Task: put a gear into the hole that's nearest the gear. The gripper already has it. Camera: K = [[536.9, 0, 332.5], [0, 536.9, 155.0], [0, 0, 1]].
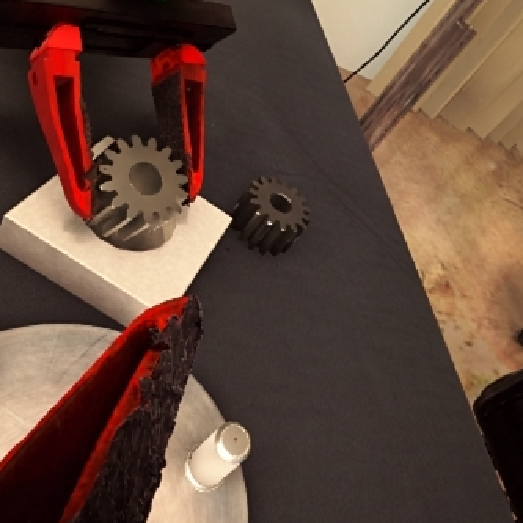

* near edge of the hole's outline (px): (113, 246)
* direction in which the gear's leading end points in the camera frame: [-0.69, 0.38, 0.62]
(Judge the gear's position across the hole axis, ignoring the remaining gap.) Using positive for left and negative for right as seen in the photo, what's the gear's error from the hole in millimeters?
+7 mm
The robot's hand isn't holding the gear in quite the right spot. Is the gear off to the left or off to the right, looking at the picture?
It's off to the left.
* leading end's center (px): (121, 197)
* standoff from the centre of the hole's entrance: 7 mm
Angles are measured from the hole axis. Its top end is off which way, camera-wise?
Toward the camera.
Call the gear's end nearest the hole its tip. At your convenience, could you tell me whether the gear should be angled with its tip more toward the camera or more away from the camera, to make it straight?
Toward
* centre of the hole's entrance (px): (130, 212)
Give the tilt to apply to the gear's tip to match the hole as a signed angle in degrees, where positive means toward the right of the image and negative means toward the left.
+13.4°
